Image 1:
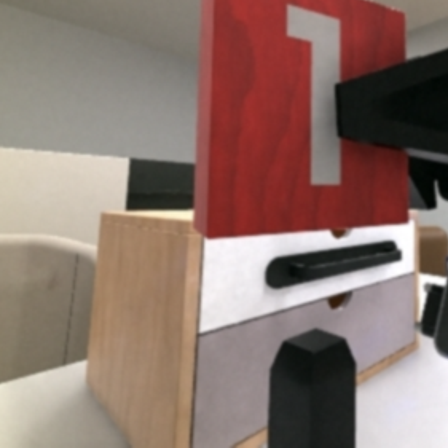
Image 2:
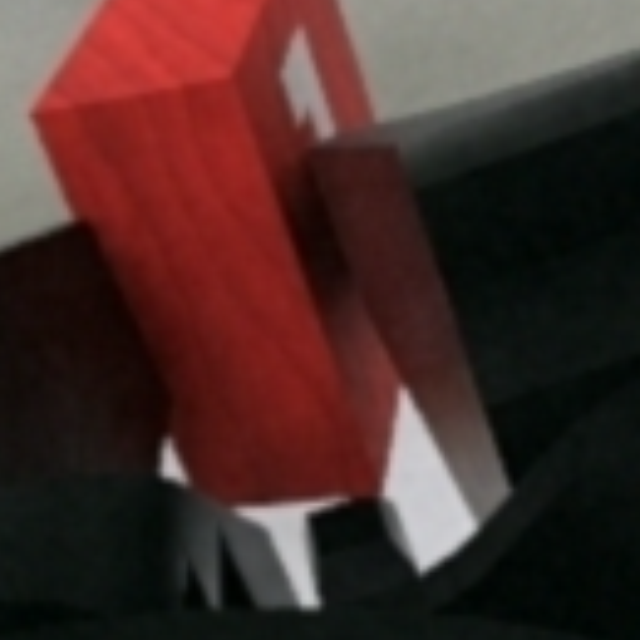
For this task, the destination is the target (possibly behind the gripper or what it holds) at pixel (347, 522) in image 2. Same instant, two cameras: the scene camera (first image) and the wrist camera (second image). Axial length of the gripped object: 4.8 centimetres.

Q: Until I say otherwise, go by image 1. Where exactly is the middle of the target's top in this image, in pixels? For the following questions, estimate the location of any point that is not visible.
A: (313, 338)
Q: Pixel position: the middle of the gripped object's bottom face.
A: (306, 226)
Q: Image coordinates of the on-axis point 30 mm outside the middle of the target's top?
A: (317, 185)
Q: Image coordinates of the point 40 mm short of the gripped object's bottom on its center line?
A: (307, 41)
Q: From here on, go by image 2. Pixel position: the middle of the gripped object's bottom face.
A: (321, 381)
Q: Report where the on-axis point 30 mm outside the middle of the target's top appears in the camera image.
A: (274, 332)
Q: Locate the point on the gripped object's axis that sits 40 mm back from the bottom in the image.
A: (207, 67)
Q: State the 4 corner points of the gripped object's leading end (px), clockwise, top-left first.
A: (271, 288), (422, 264), (384, 496), (200, 514)
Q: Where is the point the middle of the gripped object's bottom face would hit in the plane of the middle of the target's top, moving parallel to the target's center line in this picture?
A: (370, 514)
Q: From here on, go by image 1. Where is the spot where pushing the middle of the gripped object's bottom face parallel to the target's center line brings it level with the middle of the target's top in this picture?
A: (303, 335)
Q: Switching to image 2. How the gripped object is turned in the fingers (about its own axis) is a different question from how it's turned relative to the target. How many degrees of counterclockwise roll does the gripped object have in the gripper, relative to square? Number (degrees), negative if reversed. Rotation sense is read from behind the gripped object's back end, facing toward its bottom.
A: -14
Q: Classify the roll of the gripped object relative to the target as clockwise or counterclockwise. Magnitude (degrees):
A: Clockwise, 13°
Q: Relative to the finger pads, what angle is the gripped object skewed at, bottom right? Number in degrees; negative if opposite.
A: -1
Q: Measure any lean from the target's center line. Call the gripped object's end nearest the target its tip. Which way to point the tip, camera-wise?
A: Away from the camera.
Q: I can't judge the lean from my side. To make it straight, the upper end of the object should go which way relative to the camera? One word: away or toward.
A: toward
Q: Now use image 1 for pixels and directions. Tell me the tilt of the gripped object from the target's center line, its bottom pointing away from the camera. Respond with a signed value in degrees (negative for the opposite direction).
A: 1
